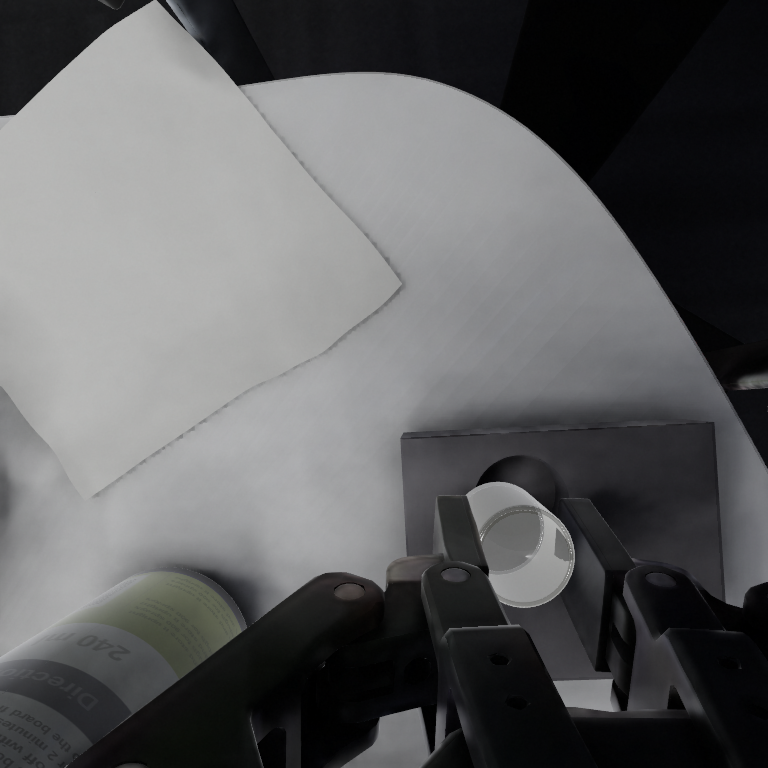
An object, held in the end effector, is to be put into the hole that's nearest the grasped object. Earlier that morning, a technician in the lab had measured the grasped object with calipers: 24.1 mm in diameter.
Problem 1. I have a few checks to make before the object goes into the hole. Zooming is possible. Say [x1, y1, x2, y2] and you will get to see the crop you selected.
[410, 400, 680, 670]
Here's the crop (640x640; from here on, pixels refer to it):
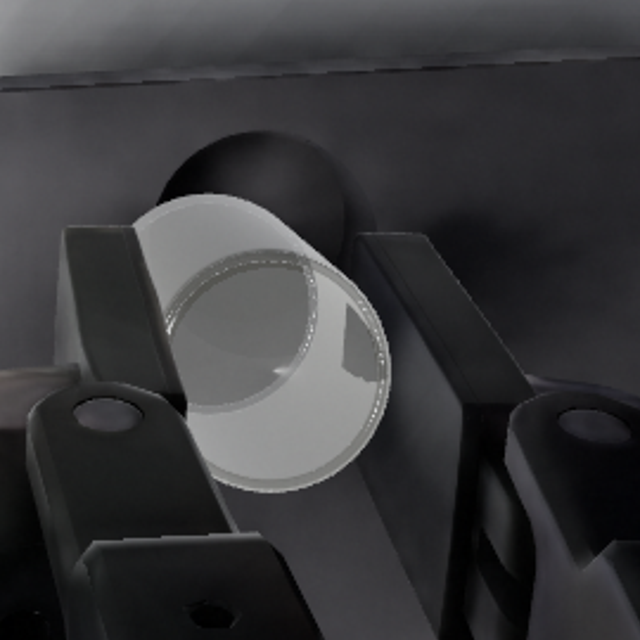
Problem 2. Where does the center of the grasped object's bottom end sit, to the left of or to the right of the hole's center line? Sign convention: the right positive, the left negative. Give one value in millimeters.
-6.3
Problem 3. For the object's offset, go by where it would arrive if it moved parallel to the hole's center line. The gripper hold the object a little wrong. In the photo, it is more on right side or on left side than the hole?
Left side
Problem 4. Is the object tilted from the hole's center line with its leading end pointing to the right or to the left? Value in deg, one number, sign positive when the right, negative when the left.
-4
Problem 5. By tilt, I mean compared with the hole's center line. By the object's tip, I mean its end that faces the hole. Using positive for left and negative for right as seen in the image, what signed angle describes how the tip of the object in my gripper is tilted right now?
4°
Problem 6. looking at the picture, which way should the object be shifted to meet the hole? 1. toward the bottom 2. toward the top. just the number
2
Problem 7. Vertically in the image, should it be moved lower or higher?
Higher
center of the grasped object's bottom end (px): (208, 303)
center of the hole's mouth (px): (263, 244)
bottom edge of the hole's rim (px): (263, 358)
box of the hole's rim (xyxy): [149, 131, 377, 358]
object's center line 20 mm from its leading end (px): (241, 340)
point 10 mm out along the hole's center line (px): (276, 258)
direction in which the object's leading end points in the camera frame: [0.00, 0.02, 1.00]
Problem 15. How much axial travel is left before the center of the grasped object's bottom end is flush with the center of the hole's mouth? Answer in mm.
Unclear when looking along the axis: roughly 0 to 12 mm. A side view would help.
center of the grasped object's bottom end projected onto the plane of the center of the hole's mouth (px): (206, 300)
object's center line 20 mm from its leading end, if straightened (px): (229, 341)
